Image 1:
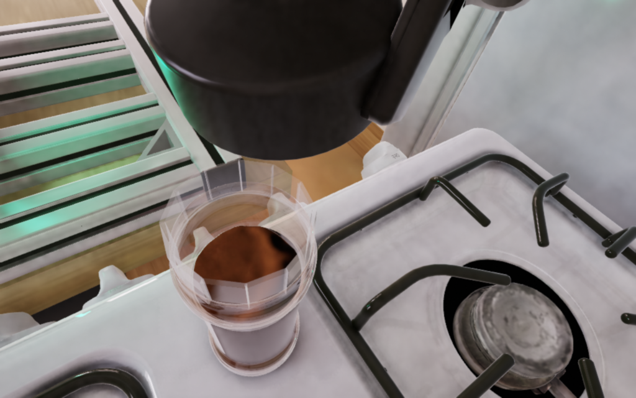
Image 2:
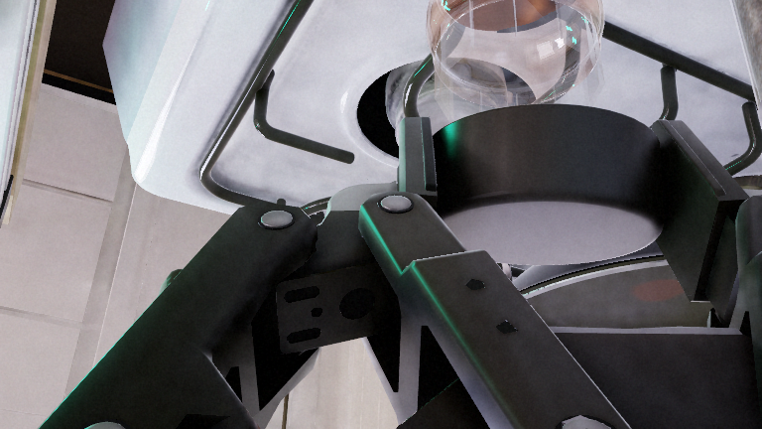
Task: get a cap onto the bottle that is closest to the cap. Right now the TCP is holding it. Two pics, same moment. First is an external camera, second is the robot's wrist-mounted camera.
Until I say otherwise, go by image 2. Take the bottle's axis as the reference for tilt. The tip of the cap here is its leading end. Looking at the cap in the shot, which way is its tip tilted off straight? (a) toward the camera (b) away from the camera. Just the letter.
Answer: a
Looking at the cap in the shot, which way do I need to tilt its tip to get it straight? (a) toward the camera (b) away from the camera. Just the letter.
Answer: b
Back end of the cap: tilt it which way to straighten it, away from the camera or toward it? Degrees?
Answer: Toward the camera, 11°
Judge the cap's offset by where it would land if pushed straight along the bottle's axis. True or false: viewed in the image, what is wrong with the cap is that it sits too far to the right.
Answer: True
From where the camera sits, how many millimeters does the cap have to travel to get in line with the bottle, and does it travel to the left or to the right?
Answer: 3.7 mm, to the left
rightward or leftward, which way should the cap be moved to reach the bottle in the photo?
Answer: leftward
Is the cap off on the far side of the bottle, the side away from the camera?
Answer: No
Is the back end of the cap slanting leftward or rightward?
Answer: It slants leftward.
